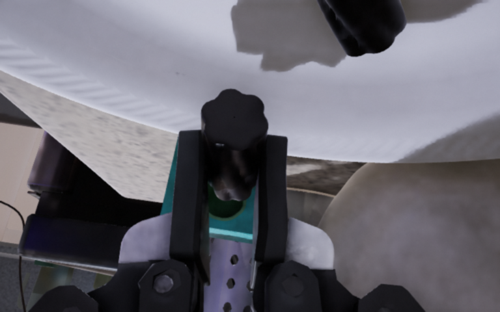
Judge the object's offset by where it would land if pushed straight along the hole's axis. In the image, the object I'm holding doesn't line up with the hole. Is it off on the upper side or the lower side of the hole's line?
lower

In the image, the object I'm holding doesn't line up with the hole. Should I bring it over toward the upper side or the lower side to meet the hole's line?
upper

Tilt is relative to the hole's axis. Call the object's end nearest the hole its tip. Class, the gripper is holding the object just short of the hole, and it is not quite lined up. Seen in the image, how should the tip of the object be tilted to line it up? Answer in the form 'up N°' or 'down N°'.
up 3.7°

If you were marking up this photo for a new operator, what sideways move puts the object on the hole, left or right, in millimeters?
Left, 4.5 mm
